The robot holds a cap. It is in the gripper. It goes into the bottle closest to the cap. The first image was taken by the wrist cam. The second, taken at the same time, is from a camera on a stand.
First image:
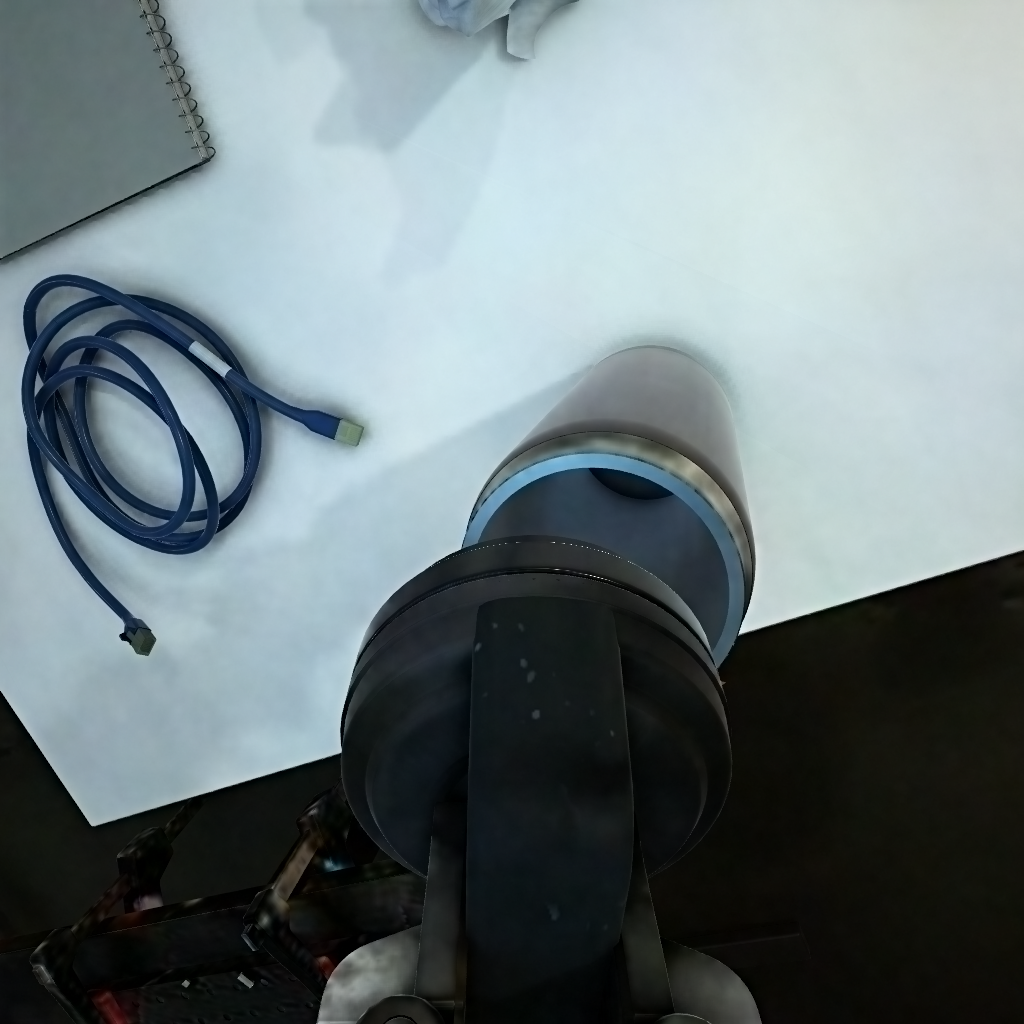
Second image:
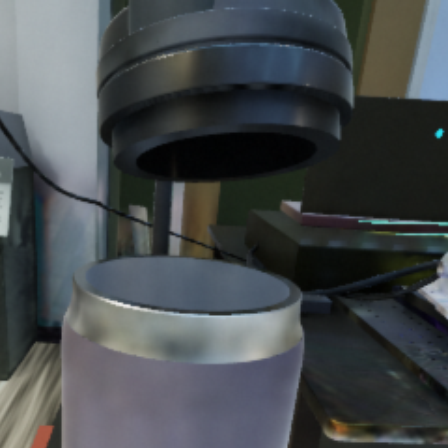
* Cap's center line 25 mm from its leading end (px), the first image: [534, 751]
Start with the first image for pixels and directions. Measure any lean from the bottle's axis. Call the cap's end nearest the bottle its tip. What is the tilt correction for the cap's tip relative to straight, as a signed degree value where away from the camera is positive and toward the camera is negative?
+7°
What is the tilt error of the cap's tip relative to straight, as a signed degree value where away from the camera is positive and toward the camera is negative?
-7°
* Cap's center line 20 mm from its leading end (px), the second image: [222, 93]
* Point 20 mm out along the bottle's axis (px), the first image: [584, 625]
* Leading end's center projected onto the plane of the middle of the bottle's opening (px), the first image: [563, 591]
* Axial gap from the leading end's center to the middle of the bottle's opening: 39.9 mm
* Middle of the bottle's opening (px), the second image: [188, 279]
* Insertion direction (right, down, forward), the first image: [0.23, -0.32, 0.92]
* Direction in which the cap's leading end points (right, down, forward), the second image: [0.05, 0.99, 0.10]
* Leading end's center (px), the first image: [533, 665]
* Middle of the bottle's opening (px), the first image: [595, 592]
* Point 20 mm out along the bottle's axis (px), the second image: [192, 220]
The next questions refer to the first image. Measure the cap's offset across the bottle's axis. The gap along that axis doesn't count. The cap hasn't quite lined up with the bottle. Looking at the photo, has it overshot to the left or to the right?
It has overshot to the left.
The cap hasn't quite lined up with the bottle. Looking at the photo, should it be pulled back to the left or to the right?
It should be pulled back to the right.
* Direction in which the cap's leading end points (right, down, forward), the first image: [0.01, -0.50, 0.86]
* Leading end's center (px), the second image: [225, 159]
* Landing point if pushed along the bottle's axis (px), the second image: [212, 282]
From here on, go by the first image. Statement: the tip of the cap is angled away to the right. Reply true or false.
false
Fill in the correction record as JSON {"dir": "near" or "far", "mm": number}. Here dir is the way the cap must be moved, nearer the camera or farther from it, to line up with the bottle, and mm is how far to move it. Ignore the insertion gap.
{"dir": "near", "mm": 3.3}
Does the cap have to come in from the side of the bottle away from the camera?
Yes
